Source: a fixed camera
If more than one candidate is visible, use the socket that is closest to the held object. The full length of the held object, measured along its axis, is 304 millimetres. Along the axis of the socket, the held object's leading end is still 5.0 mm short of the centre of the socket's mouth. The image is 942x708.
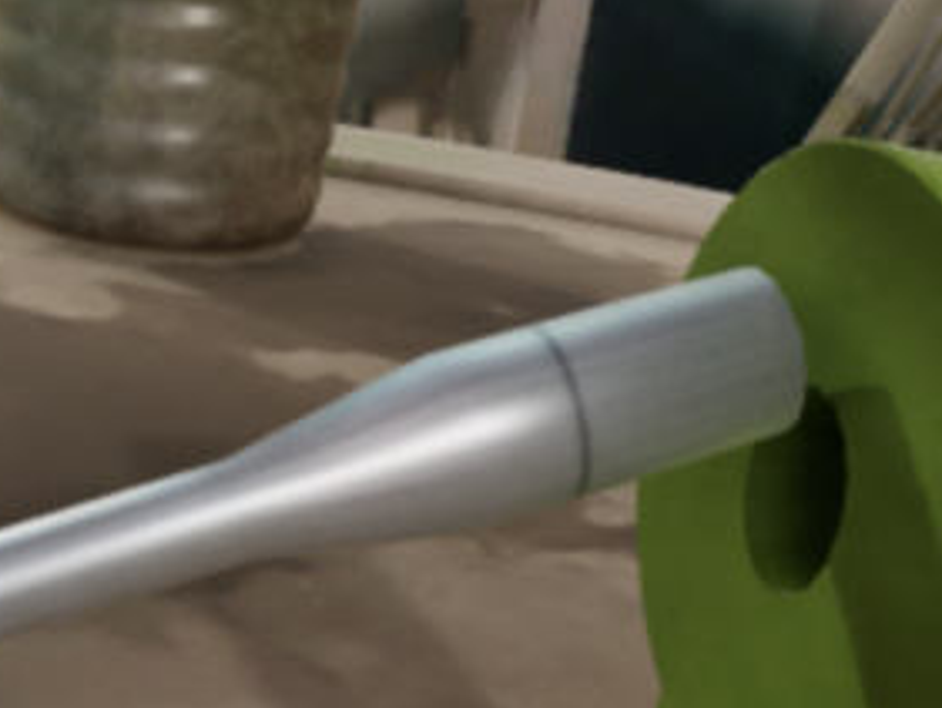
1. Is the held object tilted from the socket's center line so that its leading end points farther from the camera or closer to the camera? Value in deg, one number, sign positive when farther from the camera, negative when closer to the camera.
-1

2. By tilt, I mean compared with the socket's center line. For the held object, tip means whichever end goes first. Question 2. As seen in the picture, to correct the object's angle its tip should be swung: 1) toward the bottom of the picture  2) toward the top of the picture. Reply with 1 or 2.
1

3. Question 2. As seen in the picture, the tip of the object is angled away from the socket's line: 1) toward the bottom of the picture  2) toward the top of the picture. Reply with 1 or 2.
2

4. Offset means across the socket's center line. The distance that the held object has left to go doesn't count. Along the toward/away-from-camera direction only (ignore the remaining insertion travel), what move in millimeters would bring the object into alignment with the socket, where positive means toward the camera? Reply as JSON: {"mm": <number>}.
{"mm": -1.7}

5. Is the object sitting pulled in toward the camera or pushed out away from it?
Pulled in toward the camera, 1.7 mm.

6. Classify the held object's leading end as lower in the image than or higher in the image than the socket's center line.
higher
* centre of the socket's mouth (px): (792, 490)
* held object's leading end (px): (765, 349)
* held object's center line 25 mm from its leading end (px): (506, 434)
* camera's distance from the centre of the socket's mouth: 14.2 cm
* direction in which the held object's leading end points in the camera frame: [0.89, -0.32, 0.34]
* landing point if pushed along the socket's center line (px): (813, 354)
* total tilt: 21 degrees
